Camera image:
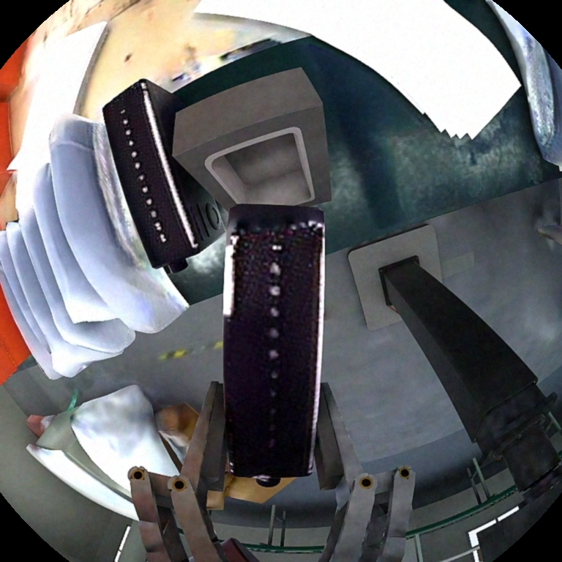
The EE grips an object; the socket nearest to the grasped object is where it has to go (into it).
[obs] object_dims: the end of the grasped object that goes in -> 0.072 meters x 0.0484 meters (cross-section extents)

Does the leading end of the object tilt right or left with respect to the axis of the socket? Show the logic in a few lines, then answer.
Leading end at x=273, y=224
50 mm back along its center line: x=271, y=305
If it were straight, that would be at x=290, y=303
The difference has a component of 20.2 px left
At about 1.71 px/mm, that's 20.2 / 1.71 = 11.8 mm
Its tail end leans asin(11.8 / 50) = 14° that way, so its leading end points right
=> right

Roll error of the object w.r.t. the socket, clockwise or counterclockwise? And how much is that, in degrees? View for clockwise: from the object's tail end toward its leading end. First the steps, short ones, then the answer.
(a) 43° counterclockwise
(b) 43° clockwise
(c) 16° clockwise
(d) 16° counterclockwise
Across its leading end, its midline runs from x=236, y=223 to x=311, y=226
Matched to the socket, that would run from x=238, y=226 to x=311, y=223
So it's rolled about 16° clockwise
=> c

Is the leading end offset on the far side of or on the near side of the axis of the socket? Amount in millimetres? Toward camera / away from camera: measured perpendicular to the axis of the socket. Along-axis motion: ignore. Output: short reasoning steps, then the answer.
Leading end at x=273, y=224, socket at x=268, y=181
Gap along the axis ≈ 26.4 mm
Pushed straight in, it lands at x=266, y=190
Its miss has a component of 7.9 px to the far side
Scale that way ≈ 0.86 px/mm
Offset = 7.9 / 0.86 = 9.2 mm
=> 9.2 mm to the far side

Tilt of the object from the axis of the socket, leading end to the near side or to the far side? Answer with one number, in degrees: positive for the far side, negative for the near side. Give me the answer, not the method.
-9

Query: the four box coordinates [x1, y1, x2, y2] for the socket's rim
[206, 131, 311, 215]

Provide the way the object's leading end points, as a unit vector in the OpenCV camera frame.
[0.03, -1.00, 0.06]

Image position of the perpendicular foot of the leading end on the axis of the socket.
x=276, y=216

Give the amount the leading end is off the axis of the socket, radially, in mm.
9.5
